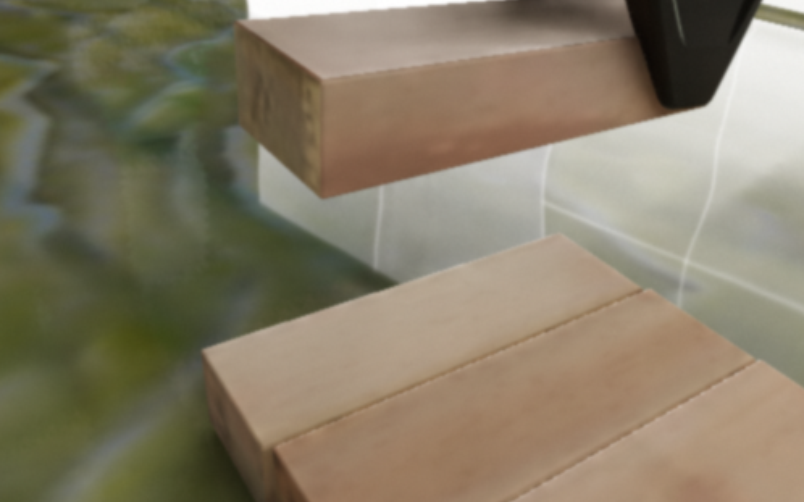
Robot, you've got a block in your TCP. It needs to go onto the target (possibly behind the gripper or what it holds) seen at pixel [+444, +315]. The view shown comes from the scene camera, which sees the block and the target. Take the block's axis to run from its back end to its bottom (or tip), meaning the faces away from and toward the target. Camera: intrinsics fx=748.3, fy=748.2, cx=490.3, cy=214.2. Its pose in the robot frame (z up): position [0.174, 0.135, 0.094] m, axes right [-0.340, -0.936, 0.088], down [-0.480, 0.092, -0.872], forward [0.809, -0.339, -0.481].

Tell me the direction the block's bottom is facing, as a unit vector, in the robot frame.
[0.01, 0.02, -1.00]

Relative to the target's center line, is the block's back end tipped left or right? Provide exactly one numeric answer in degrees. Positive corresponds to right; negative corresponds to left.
1

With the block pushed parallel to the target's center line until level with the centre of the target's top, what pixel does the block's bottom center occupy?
(482, 296)

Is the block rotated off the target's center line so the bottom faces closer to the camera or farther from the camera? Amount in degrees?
0°

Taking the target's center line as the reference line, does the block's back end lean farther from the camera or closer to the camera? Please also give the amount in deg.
0°

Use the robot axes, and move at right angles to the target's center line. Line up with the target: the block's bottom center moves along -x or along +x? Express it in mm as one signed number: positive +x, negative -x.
-4.0

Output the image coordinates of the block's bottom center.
(500, 115)

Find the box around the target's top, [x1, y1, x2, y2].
[197, 230, 647, 452]

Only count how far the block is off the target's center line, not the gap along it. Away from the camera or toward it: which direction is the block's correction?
Toward the camera.

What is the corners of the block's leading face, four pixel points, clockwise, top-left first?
(238, 126), (608, 64), (707, 107), (321, 201)

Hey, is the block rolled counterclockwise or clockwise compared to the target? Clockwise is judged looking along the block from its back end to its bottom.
counterclockwise

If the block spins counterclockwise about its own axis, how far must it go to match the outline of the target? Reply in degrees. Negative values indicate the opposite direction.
-2

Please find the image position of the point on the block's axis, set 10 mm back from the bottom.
(508, 53)

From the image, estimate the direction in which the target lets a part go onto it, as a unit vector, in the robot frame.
[0.00, 0.00, -1.00]

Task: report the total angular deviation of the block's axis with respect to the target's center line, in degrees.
1°
